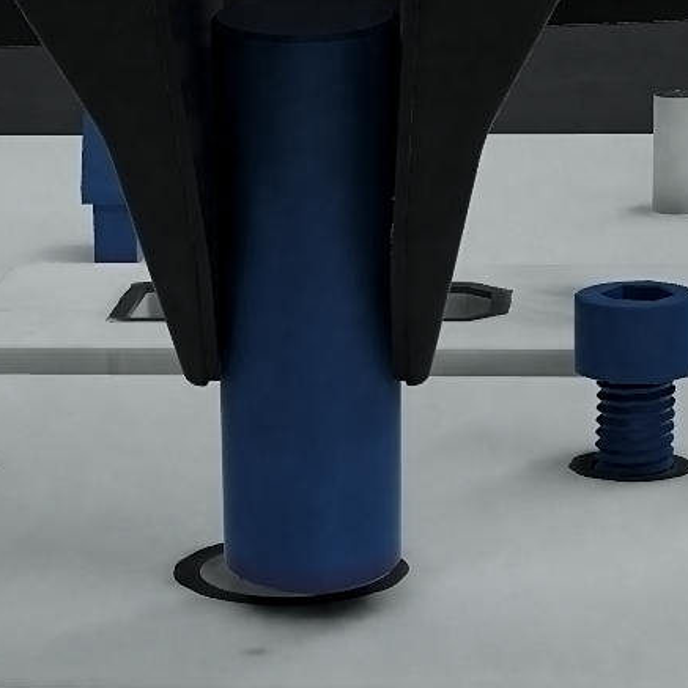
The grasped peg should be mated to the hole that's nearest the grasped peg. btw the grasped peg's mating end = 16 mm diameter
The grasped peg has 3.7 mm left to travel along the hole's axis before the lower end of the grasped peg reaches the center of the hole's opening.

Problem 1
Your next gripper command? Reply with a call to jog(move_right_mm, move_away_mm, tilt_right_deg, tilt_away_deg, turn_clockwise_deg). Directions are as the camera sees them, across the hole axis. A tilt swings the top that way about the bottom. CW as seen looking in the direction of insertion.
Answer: jog(-2.0, 9.3, 0, 6, 0)
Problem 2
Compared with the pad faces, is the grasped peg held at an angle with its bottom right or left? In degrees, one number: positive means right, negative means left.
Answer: 0
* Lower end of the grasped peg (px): (313, 560)
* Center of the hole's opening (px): (291, 569)
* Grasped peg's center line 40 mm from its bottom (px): (302, 128)
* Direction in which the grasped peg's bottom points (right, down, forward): [0.02, 0.91, 0.42]
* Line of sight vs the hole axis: 73 degrees
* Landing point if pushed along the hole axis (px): (313, 599)
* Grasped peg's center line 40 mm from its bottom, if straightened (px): (304, 116)
